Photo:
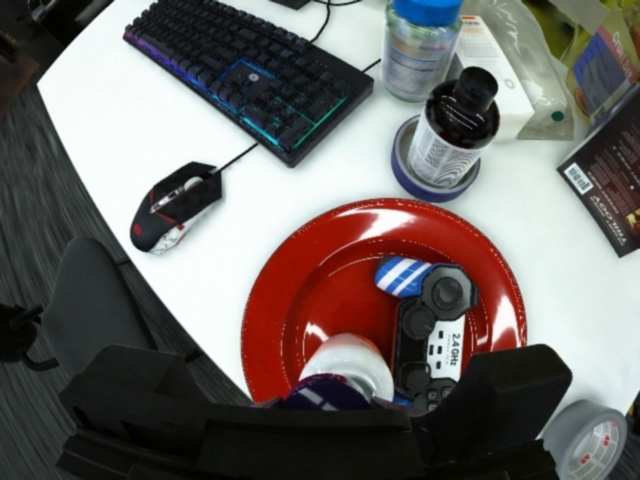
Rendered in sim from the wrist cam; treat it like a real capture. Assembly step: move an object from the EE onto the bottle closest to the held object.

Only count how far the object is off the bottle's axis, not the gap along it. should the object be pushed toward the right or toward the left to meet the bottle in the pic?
toward the right
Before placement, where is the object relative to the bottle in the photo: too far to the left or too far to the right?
It's too far to the left.
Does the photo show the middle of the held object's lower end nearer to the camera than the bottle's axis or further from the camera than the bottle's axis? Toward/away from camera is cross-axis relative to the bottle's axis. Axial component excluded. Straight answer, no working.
Further
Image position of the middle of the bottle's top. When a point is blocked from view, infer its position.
(344, 405)
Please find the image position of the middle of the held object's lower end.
(326, 414)
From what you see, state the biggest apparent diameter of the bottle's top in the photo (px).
69 px
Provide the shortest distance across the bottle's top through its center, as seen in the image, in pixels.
62 px
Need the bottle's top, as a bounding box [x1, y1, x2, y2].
[310, 373, 379, 435]
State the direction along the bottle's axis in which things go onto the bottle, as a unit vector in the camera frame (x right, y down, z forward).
[0.11, 0.19, 0.98]
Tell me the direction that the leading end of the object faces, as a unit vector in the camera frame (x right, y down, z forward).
[0.02, 0.18, 0.98]
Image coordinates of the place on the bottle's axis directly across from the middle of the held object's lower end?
(343, 413)
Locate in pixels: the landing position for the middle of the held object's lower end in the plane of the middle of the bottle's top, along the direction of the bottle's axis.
(328, 406)
